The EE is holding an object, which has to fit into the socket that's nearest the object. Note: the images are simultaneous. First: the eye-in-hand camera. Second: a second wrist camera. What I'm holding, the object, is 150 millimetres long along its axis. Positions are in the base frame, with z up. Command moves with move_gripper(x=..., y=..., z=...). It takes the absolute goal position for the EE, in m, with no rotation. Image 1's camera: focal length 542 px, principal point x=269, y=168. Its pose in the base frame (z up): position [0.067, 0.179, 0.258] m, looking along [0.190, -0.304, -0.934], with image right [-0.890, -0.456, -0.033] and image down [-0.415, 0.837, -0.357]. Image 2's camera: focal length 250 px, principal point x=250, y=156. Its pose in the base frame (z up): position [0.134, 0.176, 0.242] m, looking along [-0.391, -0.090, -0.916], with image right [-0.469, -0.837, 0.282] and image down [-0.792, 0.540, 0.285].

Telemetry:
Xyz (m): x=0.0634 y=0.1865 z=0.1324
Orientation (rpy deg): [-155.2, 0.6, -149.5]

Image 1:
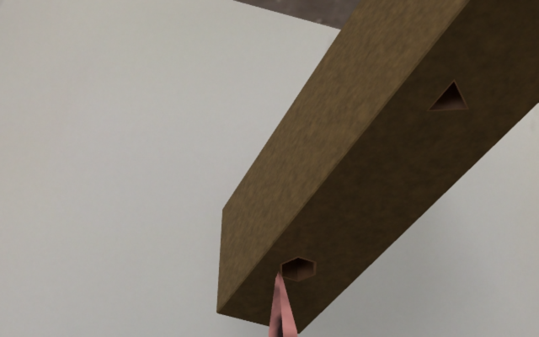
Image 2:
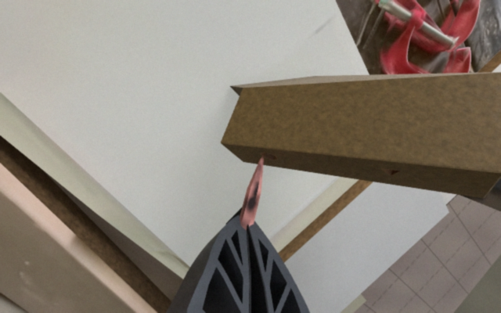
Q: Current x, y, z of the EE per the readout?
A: x=0.0634 y=0.1865 z=0.1324

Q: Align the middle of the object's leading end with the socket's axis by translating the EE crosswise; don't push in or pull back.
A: move_gripper(x=0.0586, y=0.1849, z=0.1304)
